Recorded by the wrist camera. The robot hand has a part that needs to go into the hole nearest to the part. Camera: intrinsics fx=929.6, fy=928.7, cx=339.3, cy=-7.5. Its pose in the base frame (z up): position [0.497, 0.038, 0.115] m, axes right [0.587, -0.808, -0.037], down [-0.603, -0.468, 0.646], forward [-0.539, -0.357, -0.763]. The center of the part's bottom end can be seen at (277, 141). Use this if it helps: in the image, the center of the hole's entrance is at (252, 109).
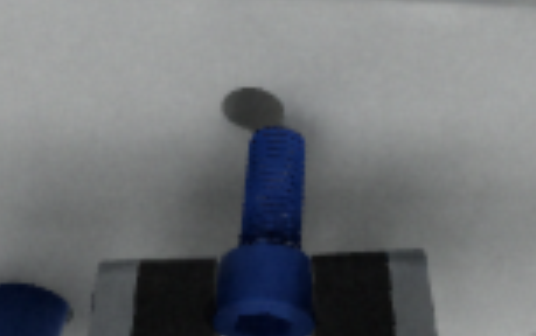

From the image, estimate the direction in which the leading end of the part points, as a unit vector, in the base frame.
[0.04, 0.06, -1.00]
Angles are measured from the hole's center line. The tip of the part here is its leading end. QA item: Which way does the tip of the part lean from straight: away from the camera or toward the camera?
The tip leans 4° toward the camera.
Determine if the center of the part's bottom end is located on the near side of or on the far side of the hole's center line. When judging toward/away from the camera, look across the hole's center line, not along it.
Far side
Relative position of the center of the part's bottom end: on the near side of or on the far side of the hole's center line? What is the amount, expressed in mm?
2.4 mm to the far side
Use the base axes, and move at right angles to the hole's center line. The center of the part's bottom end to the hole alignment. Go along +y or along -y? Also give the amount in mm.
4.9 mm +y
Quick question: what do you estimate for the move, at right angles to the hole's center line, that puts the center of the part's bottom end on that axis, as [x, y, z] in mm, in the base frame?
[0.1, 4.9, 0.0]
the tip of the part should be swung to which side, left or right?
right
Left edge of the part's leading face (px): (249, 138)
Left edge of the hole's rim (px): (221, 105)
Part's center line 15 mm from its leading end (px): (270, 231)
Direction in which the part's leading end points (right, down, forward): [0.01, -0.70, 0.72]
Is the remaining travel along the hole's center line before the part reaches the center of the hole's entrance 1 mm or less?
No
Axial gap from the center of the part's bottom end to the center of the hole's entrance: 3.5 mm
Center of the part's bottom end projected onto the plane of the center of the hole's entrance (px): (279, 123)
